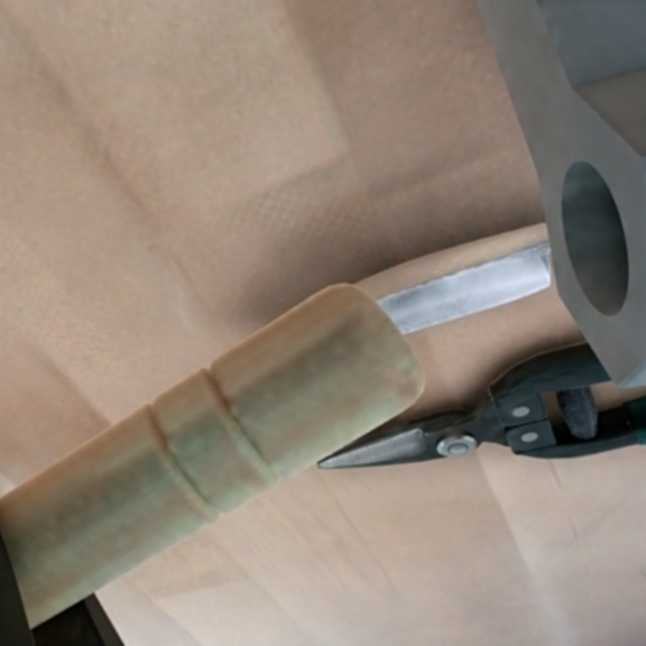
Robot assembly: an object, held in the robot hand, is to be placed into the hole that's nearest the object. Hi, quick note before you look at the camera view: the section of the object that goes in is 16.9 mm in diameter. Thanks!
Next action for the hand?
Tilt the object's back end 23° toward the top of the picture, pivoting on its leading end. Move the object 6 mm toward the top of the picture and 6 mm away from the viewer. Then guide it straight in.
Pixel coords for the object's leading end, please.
x=394, y=328
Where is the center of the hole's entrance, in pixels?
x=592, y=238
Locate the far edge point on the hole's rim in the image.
x=566, y=246
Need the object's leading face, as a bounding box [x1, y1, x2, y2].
[356, 276, 435, 382]
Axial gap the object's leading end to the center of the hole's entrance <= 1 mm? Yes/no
No
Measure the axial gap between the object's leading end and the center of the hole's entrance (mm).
23 mm
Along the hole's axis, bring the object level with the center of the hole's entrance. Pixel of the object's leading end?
x=623, y=287
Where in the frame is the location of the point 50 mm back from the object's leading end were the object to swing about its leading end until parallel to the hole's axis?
x=11, y=397
